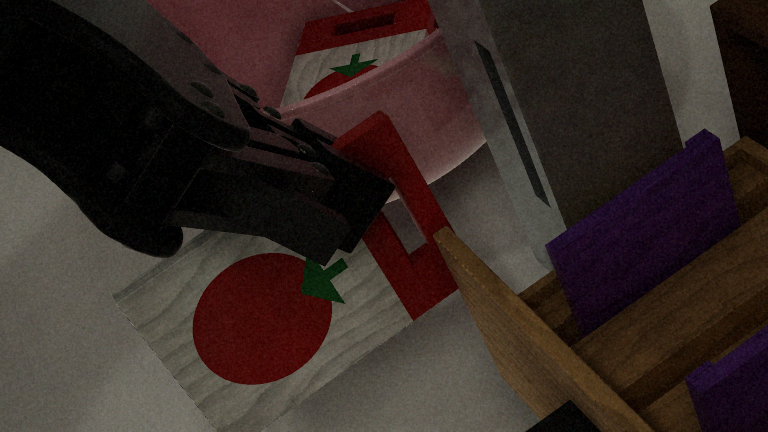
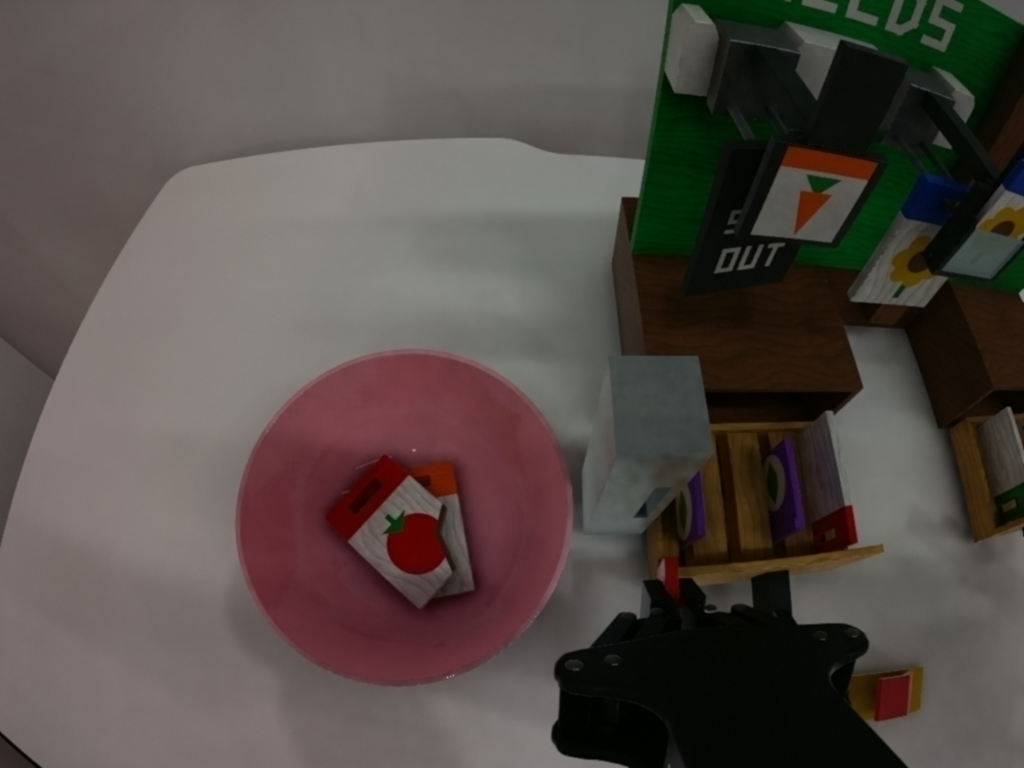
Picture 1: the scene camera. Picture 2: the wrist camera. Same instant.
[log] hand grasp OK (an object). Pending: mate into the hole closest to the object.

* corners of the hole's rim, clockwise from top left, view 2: (655, 487), (672, 487), (646, 517), (632, 518)
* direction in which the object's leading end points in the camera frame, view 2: [0.03, -0.89, 0.45]
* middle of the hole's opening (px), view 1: (514, 127)

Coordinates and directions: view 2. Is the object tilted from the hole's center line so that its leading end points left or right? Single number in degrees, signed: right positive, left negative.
1
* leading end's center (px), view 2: (666, 563)
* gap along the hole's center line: 26.0 mm

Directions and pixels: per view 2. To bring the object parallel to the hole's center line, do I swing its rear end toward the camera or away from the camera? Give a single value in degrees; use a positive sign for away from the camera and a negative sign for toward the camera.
-1

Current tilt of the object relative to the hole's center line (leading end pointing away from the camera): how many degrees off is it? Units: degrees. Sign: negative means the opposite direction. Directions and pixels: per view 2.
-1
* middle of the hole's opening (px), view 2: (650, 504)
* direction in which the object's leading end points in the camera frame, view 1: [0.81, -0.57, 0.12]
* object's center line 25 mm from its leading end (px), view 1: (341, 258)
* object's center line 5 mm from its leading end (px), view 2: (666, 575)
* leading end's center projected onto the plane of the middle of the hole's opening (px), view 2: (662, 503)

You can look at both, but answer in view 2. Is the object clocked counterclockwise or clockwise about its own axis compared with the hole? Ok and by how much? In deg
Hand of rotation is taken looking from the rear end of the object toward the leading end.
counterclockwise, 9°
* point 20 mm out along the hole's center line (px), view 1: (444, 175)
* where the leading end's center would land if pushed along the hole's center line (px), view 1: (523, 132)
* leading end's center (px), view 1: (431, 194)

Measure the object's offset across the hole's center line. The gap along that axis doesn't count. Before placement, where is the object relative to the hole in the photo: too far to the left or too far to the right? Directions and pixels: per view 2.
It's too far to the right.

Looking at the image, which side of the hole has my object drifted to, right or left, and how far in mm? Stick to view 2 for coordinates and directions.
Right, 4.9 mm
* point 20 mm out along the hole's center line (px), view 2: (653, 550)
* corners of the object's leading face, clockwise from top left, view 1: (379, 108), (388, 115), (479, 274), (469, 266)
